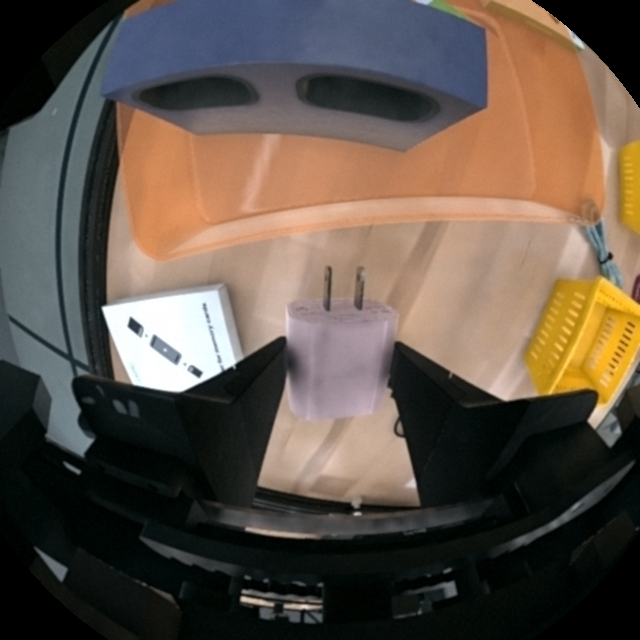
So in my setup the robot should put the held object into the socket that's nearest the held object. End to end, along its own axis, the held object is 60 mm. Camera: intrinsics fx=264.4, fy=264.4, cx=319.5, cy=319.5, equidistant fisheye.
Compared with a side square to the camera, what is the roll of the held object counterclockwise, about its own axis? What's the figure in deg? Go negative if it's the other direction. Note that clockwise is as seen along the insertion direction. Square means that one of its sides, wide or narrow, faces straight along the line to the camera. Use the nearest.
-17

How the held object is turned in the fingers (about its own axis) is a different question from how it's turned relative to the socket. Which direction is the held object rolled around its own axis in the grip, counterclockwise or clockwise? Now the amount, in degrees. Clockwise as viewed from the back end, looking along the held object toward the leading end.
13 deg clockwise

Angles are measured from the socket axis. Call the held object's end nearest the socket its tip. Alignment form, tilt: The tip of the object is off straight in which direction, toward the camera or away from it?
The tip is off straight by 3° away from the camera.

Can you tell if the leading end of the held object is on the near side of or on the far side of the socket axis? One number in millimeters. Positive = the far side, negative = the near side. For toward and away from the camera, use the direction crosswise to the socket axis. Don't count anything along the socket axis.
0.3

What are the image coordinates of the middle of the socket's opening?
[367, 99]

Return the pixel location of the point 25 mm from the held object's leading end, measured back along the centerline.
[341, 328]

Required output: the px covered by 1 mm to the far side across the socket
1.0

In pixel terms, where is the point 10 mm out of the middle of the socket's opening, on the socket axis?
[363, 123]

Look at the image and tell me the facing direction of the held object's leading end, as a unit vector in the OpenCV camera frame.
[0.04, -0.94, -0.35]

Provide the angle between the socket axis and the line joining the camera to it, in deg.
65

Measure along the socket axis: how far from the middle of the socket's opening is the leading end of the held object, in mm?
64.1 mm

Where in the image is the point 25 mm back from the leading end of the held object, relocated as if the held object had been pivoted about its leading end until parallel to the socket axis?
[335, 326]

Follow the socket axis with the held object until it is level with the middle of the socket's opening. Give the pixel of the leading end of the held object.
[369, 100]
